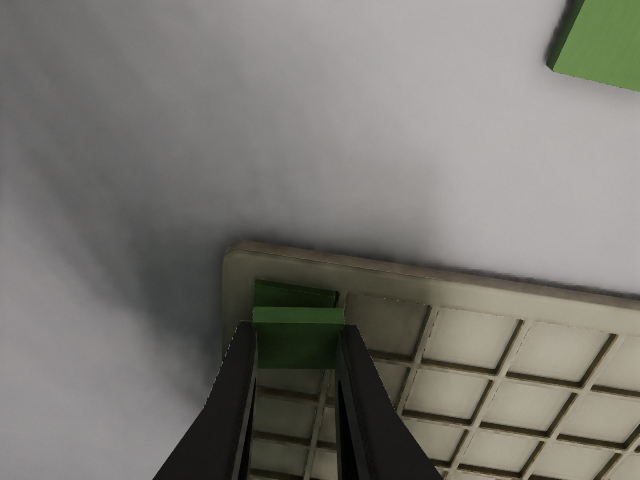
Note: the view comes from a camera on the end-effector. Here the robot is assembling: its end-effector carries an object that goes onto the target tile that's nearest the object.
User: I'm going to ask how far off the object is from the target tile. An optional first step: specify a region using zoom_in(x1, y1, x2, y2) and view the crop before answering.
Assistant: zoom_in(200, 220, 390, 410)
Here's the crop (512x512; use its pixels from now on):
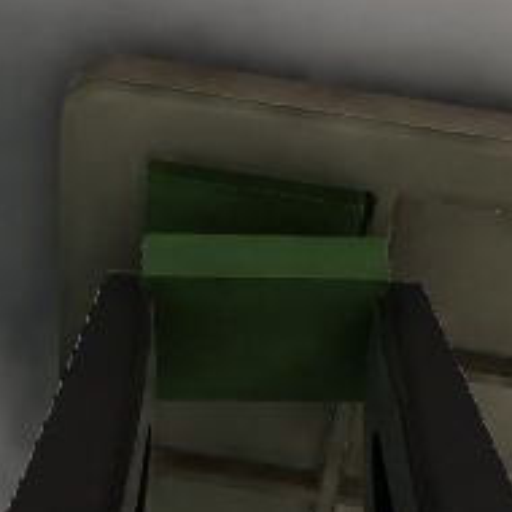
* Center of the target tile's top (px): (245, 271)
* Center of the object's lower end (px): (263, 301)
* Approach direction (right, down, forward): [0.10, -0.56, 0.82]
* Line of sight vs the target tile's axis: 44.5°
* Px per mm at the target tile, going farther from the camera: 6.1
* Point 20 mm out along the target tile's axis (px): (217, 402)
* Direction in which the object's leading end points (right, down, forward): [-0.02, -0.72, 0.69]
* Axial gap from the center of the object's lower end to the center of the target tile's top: 9.7 mm
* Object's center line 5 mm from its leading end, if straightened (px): (257, 335)
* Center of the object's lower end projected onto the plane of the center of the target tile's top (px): (275, 242)
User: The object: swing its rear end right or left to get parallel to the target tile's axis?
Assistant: Left
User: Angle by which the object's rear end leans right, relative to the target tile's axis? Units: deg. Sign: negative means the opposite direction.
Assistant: 8.8
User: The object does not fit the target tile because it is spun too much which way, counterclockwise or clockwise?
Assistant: counterclockwise
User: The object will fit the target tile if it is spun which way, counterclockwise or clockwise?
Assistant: clockwise
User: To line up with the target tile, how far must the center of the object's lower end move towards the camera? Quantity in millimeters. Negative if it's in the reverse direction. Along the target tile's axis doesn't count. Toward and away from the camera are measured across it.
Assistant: -5.5
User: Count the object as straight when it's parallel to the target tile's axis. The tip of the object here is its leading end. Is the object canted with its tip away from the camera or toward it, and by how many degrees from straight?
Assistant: Tip toward the camera, 10.7°
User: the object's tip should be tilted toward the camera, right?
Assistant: no
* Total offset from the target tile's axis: 6.1 mm
